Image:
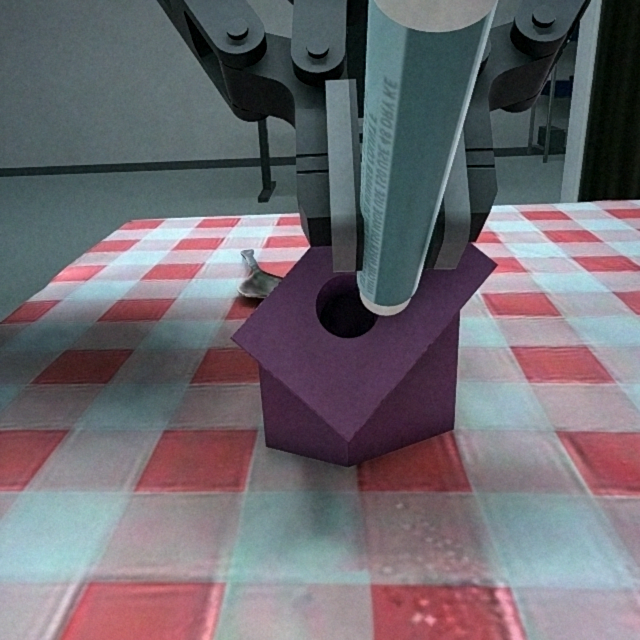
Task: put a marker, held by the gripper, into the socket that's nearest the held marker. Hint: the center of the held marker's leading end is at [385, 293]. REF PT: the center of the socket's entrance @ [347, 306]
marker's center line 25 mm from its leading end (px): [391, 251]
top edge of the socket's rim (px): [347, 274]
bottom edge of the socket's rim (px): [348, 338]
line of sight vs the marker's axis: 23°
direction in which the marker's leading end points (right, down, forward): [0.04, 0.35, 0.94]

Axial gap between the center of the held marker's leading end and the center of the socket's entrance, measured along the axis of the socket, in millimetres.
Hard to tell when looking along the axis: probably 0 to 13 mm. A side view would help.
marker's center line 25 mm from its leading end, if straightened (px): [392, 275]
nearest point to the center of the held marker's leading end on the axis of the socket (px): [348, 302]
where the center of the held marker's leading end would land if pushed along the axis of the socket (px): [383, 297]

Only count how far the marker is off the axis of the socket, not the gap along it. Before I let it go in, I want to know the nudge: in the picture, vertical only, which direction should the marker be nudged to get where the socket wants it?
Down

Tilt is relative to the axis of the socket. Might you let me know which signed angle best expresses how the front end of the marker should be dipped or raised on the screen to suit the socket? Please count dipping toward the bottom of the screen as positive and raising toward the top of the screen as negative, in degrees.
-13°
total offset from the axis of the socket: 10 mm
